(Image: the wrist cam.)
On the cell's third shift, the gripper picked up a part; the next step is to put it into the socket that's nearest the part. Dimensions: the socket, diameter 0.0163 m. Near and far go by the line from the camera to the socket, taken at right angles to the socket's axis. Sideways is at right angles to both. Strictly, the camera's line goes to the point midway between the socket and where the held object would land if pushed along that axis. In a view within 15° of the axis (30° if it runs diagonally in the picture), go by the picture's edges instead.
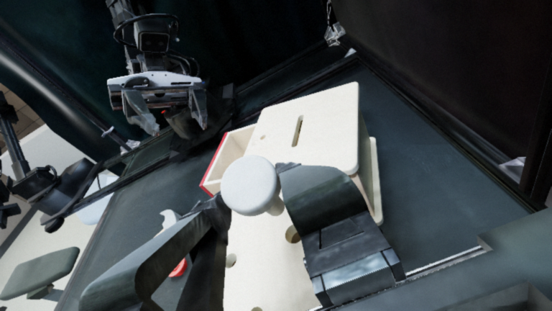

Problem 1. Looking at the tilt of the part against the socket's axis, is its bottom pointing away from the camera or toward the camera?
Away
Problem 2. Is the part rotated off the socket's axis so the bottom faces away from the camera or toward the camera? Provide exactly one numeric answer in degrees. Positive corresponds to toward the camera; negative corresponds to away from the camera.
-21.5
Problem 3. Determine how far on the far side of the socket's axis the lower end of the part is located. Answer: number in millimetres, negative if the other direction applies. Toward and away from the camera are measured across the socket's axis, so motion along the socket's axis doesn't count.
8.3
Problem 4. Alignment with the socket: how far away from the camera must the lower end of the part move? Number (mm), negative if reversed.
-8.3
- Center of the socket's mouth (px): [294, 233]
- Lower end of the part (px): [276, 207]
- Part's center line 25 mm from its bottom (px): [265, 197]
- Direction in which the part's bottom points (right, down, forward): [0.29, 0.43, 0.86]
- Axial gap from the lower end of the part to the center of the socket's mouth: 26.9 mm
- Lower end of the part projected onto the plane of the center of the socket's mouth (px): [291, 224]
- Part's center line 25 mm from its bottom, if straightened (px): [259, 187]
